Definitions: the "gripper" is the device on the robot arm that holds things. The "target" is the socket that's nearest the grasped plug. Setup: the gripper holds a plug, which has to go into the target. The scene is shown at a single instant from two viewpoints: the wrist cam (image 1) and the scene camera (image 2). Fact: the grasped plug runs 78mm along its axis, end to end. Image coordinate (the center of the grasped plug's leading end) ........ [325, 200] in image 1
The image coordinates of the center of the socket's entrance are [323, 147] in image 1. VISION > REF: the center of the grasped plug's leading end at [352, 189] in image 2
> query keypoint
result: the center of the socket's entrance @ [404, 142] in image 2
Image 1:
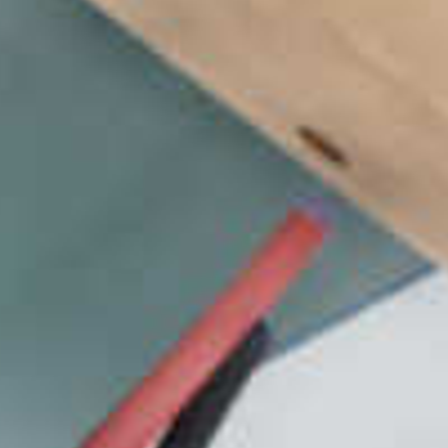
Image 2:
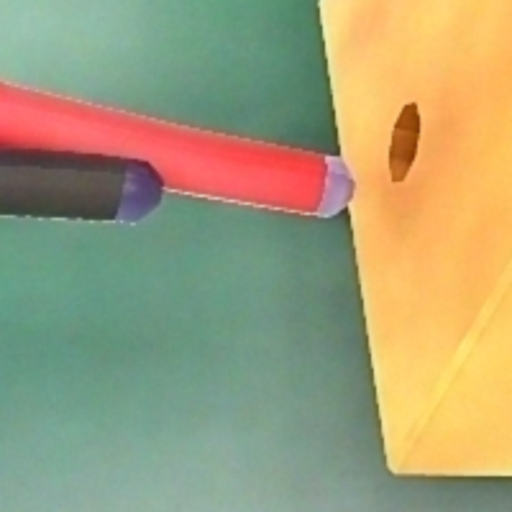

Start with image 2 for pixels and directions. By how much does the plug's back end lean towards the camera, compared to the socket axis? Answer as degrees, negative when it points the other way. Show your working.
If it were straight, the plug would be seen about 72° from end-on
It's seen about 73° from end-on
Its back end leans 73 - 72 = 1° away from the camera, so its leading end points towards the camera
Answer: -1

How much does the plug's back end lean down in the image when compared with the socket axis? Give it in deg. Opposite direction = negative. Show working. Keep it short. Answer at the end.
Leading end at [352, 189]
20 mm back along its center line: [96, 154]
If it were straight, that would be at [98, 148]
The difference has a component of 6.1 px down in the image
At about 13.33 px/mm, that's 6.1 / 13.33 = 0.5 mm
Its back end leans asin(0.5 / 20) = 1° that way, so its leading end points up in the image
Answer: 1

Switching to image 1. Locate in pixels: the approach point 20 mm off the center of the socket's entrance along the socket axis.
[214, 288]

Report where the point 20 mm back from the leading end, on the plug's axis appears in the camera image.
[219, 342]

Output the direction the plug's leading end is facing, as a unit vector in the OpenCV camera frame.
[0.59, -0.78, 0.21]

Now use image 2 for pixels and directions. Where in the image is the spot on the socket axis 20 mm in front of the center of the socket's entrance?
[167, 96]

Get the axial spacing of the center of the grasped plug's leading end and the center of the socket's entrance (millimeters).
4.0

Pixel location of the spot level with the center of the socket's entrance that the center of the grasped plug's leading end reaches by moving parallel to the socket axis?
[396, 197]

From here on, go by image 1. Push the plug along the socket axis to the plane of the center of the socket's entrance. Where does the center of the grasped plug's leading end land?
[346, 172]
